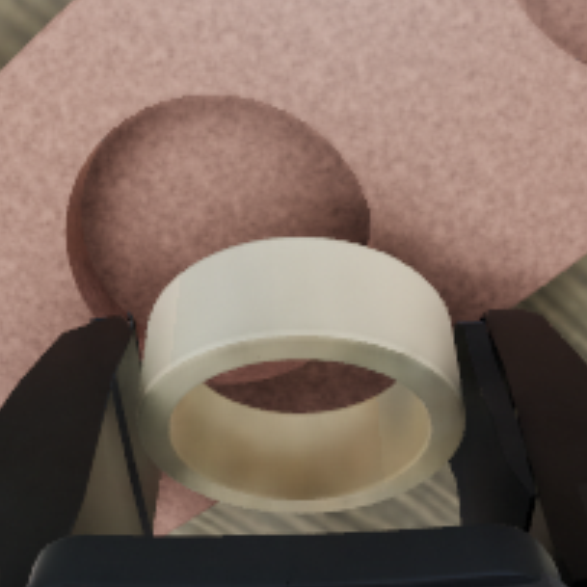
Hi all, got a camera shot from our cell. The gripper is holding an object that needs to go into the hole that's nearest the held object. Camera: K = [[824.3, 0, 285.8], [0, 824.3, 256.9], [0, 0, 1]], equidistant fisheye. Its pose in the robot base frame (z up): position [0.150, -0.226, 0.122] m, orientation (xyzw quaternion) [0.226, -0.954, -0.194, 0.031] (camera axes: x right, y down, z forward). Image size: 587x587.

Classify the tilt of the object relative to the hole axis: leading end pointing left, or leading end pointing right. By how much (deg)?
Left, 5°

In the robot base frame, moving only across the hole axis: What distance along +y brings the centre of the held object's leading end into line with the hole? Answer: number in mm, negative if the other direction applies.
-2.6

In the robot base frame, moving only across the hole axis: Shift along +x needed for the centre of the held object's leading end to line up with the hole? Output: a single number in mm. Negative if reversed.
14.7

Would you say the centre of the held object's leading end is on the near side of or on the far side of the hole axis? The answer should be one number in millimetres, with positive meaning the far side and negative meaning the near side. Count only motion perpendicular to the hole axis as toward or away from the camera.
7.0

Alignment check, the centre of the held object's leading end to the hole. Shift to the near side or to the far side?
Near side

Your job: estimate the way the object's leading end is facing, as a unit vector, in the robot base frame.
[0.19, -0.33, -0.92]

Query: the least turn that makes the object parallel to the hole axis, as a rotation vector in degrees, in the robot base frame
[20, 11, 0]

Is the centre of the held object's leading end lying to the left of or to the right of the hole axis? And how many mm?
Right, 13.1 mm

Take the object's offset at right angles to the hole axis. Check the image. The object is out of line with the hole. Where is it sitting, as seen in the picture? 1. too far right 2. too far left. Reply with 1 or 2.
1

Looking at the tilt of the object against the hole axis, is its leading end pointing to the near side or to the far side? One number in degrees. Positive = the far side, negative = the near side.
-22

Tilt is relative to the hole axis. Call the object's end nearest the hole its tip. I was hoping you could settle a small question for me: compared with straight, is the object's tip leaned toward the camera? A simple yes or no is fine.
Yes

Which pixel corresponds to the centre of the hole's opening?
x=216, y=248

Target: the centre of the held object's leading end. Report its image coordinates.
x=300, y=344

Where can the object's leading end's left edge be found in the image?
x=146, y=331

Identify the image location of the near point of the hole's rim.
x=236, y=94

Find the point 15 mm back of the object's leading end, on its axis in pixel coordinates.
x=301, y=439

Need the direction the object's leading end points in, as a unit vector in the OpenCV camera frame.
[0.00, -0.71, 0.70]

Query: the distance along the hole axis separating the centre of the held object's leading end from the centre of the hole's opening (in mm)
11.7 mm

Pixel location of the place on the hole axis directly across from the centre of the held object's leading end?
x=207, y=282

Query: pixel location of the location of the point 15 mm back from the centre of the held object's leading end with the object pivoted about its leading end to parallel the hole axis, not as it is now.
x=298, y=405
